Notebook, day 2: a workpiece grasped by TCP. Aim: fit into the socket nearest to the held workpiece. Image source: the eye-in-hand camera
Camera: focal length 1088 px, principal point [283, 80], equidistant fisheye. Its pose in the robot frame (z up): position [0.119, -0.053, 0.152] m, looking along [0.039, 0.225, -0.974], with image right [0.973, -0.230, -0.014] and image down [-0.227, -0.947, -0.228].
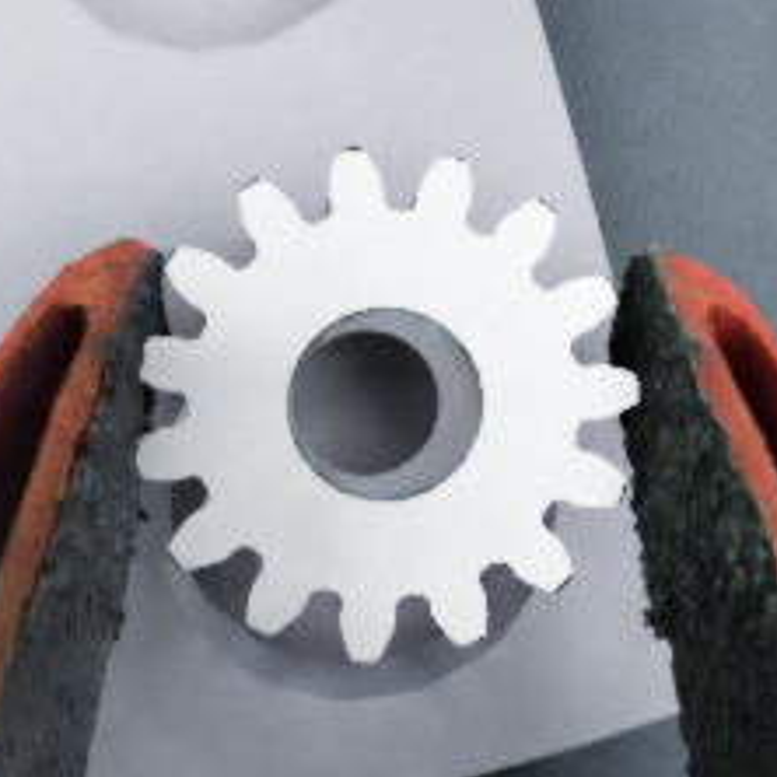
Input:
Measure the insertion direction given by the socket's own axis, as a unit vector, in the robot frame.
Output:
[0.00, 0.00, -1.00]
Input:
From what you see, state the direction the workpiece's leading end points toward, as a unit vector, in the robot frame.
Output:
[-0.02, -0.06, -1.00]
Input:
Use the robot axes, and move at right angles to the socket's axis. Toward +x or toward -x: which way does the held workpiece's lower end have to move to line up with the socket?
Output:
-x
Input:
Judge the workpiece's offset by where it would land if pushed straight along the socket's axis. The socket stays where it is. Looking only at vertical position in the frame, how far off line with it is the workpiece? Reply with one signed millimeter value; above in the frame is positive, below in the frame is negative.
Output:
+13 mm
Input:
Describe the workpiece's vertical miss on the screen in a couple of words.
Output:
Too far up
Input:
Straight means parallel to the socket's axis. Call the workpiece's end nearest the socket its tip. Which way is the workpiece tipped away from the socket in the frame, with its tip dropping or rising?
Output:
dropping
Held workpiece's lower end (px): [365, 402]
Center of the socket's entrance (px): [356, 511]
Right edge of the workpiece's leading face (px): [569, 396]
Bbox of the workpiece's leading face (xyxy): [160, 201, 569, 605]
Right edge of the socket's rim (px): [557, 503]
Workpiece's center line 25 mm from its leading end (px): [385, 404]
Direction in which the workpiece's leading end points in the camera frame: [0.01, 0.29, 0.96]
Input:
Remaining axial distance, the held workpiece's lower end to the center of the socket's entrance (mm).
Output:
Unclear when looking along the axis: roughly 8 to 22 mm. A look from the side would settle it.
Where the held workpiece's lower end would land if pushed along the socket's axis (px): [359, 396]
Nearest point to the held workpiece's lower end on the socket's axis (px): [362, 530]
